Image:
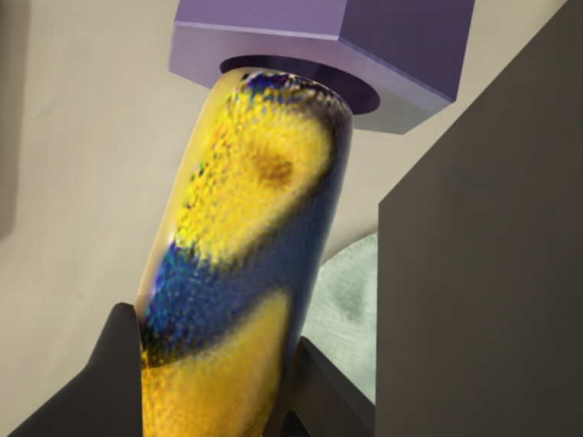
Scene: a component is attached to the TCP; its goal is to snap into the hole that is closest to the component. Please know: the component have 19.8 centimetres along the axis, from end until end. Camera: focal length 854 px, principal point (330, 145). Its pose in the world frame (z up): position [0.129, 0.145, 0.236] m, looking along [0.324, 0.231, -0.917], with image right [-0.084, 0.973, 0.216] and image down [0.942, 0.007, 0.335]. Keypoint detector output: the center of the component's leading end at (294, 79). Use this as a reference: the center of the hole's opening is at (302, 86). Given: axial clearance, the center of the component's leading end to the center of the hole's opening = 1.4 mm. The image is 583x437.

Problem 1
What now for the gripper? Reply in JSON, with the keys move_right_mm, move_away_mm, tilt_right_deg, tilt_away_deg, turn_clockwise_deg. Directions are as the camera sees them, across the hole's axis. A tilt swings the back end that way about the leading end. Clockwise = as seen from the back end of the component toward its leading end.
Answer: {"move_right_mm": 1.7, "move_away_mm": 7.7, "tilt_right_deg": 4, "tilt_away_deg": -8, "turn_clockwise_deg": 0}

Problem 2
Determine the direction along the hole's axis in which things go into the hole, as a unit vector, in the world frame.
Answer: [-0.84, 0.25, -0.48]

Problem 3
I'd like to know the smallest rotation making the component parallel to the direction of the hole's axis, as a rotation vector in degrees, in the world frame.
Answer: [-3, -8, 1]

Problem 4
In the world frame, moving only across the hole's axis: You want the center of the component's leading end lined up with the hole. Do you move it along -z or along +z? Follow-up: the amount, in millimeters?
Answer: 6.1 mm -z

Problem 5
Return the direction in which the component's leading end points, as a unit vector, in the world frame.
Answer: [-0.89, 0.29, -0.35]

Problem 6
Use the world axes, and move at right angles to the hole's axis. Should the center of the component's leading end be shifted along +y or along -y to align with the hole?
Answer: +y

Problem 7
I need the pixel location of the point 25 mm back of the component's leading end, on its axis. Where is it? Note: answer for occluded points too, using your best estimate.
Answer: (255, 206)

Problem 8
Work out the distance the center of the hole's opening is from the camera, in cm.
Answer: 17.0 cm

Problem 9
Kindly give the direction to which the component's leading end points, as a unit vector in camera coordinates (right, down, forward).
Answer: [0.28, -0.95, 0.10]

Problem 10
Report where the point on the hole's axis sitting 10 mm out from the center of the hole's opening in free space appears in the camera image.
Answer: (291, 134)

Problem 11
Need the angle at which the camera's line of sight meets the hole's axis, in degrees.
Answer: 73

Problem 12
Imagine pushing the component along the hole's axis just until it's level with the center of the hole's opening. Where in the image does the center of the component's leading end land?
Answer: (296, 72)

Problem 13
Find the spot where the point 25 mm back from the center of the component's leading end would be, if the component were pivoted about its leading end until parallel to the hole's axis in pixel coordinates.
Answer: (264, 207)
